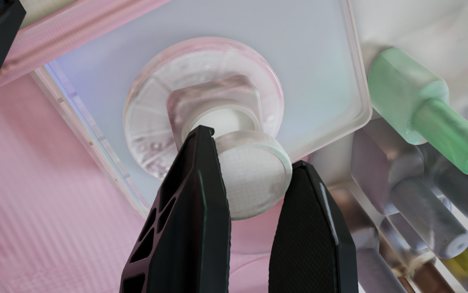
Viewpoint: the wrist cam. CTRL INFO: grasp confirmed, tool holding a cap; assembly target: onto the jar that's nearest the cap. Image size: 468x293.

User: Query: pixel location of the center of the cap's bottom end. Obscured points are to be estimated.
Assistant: (237, 171)
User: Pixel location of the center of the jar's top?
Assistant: (223, 137)
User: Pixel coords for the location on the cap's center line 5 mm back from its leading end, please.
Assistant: (242, 181)
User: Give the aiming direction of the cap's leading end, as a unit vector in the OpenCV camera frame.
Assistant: [-0.28, -0.55, 0.79]
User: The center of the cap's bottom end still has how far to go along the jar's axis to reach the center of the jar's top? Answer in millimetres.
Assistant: 15.8 mm
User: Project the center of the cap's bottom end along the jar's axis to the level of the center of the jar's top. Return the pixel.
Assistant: (224, 142)
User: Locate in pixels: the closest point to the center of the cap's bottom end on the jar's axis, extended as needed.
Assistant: (236, 166)
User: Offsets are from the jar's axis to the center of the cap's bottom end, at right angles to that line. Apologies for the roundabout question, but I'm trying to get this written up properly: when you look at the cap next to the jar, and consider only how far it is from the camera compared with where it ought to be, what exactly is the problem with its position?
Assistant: It's too far from the camera
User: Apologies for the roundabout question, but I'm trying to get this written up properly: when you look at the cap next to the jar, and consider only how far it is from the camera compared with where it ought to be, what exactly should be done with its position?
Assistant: Move it closer to the camera
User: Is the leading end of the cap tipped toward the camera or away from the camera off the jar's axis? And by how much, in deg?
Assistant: away, 1 deg
